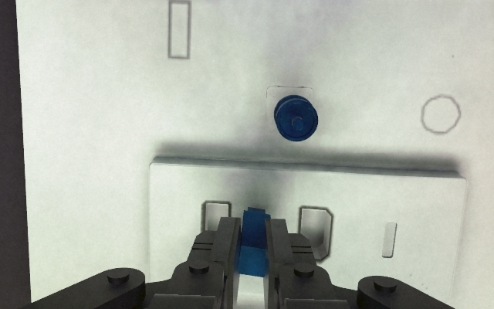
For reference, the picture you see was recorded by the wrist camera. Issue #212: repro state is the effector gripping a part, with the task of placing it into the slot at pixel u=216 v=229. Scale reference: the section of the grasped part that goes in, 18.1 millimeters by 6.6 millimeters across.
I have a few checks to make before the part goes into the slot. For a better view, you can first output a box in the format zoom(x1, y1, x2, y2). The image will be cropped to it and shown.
zoom(170, 119, 360, 309)
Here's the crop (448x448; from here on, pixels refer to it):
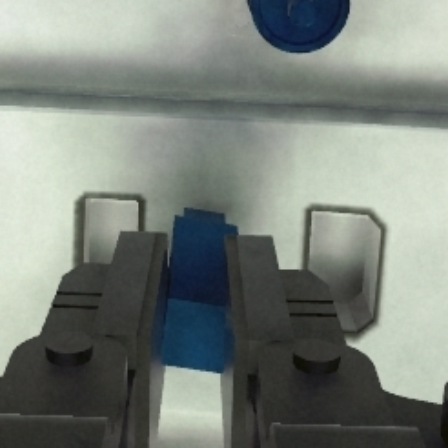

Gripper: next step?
Roll the part 4 degrees counterclockwise, as seen from its tail end. Move the part 14 mm left and 2 mm away from the camera. Then slide it straight in.

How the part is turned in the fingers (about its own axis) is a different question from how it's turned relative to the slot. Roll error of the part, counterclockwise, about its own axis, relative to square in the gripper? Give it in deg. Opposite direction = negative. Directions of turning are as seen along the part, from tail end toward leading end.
-5
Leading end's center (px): [197, 263]
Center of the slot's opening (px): [109, 260]
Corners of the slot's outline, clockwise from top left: [84, 198], [138, 200], [134, 321], [81, 318]
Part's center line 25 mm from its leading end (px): [197, 333]
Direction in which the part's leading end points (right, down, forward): [0.01, -0.21, 0.98]
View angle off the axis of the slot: 22 degrees
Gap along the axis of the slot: 3 mm
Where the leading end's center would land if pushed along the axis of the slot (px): [197, 256]
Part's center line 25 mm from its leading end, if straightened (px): [197, 333]
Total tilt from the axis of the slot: 0 degrees
